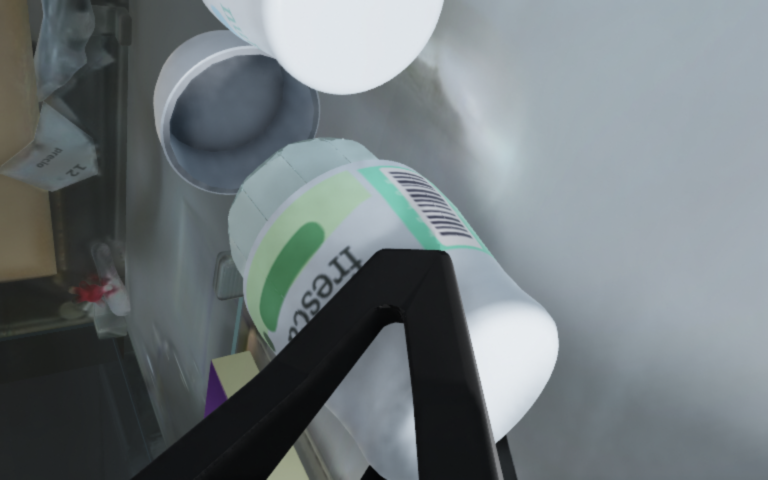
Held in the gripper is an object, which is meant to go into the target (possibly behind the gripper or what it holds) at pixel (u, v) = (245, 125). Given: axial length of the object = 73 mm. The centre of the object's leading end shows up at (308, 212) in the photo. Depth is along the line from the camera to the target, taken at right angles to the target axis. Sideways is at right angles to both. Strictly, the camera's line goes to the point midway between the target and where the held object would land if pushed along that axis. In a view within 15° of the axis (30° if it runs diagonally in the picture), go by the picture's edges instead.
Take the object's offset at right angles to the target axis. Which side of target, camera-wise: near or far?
Near.

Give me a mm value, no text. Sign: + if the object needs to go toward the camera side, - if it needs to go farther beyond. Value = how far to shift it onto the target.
-2
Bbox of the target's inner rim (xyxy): [169, 54, 313, 187]
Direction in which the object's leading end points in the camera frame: [-0.53, -0.55, 0.65]
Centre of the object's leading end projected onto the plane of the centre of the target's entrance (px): (241, 120)
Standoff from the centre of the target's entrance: 52 mm
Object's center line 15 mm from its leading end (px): (334, 243)
